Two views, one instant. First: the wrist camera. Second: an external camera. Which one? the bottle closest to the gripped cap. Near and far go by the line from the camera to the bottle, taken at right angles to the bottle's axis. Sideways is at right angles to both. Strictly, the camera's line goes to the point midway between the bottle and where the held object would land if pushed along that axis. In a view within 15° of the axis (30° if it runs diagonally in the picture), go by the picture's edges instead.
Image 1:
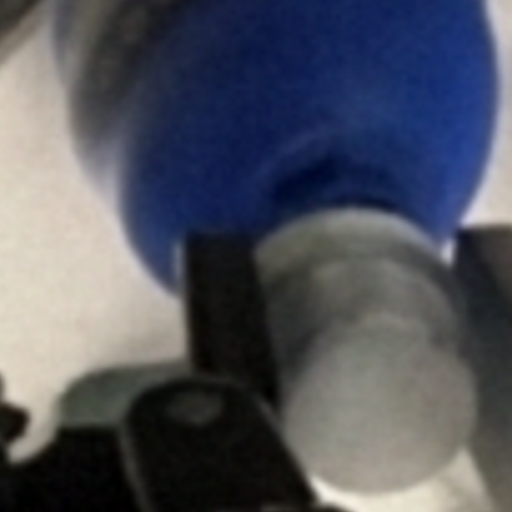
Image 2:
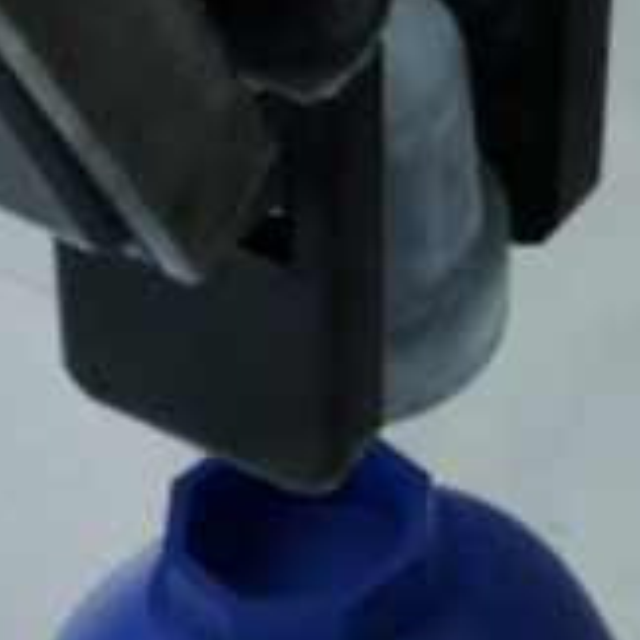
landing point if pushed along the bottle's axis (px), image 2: (355, 488)
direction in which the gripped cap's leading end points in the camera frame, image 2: [-0.02, 0.69, 0.73]
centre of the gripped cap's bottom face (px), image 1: (342, 310)
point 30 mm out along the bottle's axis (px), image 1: (405, 391)
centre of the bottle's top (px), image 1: (344, 253)
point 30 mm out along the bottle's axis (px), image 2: (240, 196)
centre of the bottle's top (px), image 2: (296, 515)
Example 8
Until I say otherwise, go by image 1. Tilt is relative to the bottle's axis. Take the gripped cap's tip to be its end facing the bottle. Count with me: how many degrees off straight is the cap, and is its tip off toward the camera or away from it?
5.9 degrees, away from the camera.
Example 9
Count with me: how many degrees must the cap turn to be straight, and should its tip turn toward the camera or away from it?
5.9 degrees, toward the camera.
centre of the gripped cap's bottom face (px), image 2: (326, 312)
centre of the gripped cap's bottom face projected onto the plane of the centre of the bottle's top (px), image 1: (312, 237)
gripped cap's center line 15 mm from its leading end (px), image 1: (366, 373)
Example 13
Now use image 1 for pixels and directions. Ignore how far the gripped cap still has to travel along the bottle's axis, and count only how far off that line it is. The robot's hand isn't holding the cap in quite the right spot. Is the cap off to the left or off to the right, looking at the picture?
It's off to the left.
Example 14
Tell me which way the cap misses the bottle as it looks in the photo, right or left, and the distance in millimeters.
Left, 2.7 millimeters
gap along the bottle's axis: 17.0 mm
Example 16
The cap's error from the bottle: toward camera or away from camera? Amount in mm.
Toward camera, 3.8 mm.
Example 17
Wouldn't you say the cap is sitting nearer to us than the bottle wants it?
Yes
